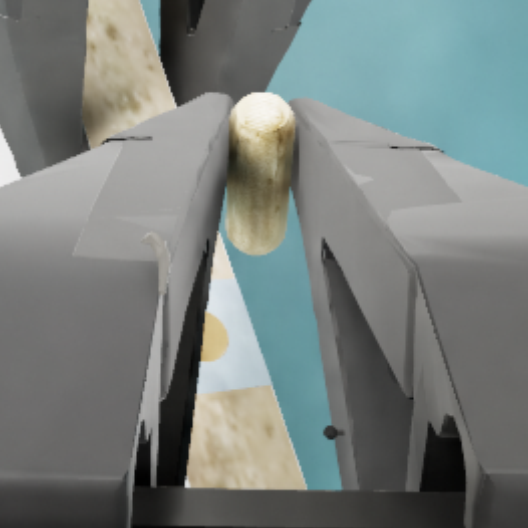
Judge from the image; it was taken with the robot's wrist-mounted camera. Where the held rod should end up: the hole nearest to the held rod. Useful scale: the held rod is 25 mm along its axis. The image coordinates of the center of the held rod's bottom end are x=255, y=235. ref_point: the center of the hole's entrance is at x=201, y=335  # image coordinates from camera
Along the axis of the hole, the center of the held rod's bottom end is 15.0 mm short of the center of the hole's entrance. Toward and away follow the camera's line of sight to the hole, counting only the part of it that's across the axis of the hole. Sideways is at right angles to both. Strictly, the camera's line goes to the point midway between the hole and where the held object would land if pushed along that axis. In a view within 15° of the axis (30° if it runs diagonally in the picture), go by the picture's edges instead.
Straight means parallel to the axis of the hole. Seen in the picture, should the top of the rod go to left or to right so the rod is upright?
right
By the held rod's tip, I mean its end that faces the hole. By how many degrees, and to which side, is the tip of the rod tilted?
17.5° to the right
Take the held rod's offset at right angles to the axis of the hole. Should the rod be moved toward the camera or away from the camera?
toward the camera
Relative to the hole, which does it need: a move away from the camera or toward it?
toward
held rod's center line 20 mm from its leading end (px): x=261, y=137
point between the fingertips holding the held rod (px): x=261, y=112
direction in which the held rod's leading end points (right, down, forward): [-0.01, 0.69, 0.73]
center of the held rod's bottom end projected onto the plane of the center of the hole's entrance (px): x=216, y=294
